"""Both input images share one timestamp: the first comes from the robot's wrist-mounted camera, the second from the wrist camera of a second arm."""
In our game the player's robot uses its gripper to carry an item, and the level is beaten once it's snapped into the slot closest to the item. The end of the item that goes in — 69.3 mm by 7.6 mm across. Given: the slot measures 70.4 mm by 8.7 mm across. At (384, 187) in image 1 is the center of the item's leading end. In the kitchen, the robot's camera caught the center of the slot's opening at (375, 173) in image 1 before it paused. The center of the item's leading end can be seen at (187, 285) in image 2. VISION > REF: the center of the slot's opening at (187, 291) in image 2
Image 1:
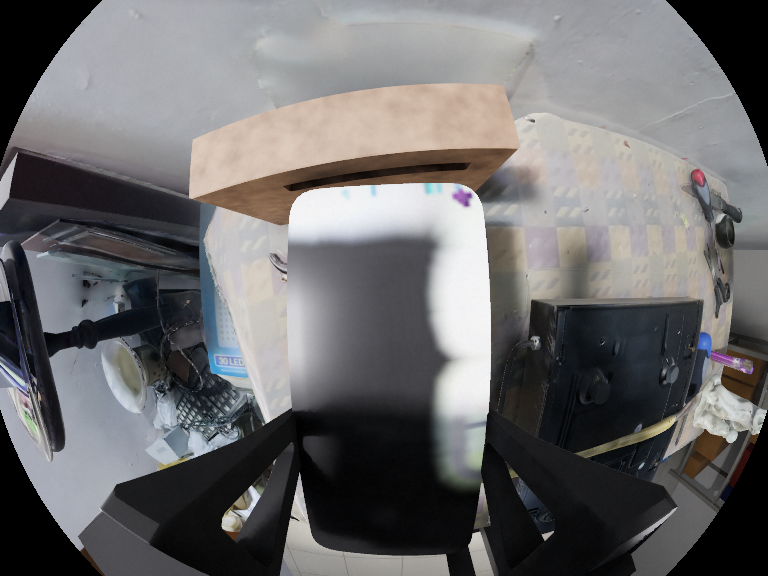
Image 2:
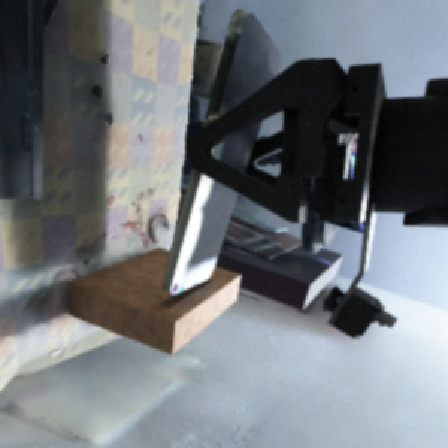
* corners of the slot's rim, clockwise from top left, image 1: (282, 186), (471, 162), (466, 169), (290, 191)
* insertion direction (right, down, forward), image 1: [-0.11, -0.99, -0.07]
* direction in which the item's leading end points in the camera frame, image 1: [-0.02, -1.00, 0.06]
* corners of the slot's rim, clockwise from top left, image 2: (157, 304), (202, 277), (212, 280), (168, 308)
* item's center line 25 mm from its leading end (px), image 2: (196, 254)
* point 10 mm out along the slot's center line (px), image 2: (189, 279)
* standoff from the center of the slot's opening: 6.0 mm
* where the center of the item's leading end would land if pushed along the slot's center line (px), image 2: (186, 292)
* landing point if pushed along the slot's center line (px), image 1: (382, 172)
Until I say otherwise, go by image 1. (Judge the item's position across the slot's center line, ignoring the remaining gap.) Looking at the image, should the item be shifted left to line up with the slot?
Yes
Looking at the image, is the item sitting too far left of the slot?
No
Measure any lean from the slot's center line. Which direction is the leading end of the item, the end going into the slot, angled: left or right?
right
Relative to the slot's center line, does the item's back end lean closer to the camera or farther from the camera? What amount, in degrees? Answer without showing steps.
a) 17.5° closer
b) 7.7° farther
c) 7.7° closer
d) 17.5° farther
c
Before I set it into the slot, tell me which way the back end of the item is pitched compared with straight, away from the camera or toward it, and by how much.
Toward the camera by 7.7°
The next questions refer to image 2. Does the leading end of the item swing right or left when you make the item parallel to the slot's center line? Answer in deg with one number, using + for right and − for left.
+9.0
